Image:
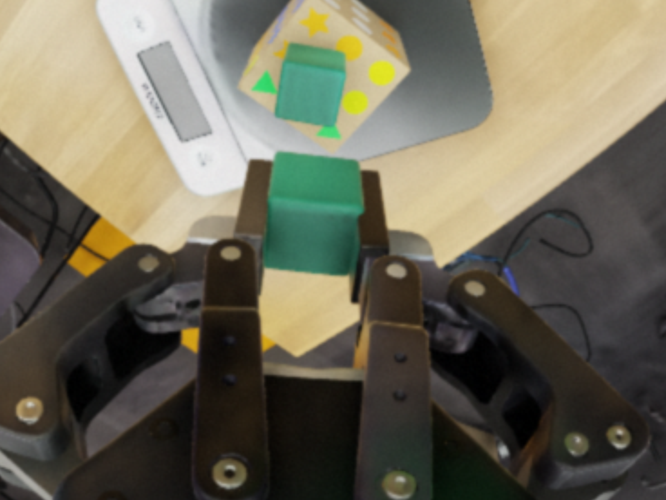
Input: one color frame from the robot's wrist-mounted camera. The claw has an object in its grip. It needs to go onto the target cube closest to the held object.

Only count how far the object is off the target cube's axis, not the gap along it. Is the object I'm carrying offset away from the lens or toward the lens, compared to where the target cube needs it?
It's offset away from the lens.

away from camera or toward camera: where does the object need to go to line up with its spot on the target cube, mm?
toward camera, 3.8 mm

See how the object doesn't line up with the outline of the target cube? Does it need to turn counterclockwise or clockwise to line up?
clockwise

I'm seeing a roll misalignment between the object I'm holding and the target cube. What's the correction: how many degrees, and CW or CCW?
3° CW

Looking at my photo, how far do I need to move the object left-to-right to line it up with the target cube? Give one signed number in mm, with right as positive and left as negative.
-4.2 mm

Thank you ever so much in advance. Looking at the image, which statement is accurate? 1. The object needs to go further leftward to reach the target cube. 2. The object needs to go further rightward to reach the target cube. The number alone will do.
1

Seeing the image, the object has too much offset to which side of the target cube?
The right
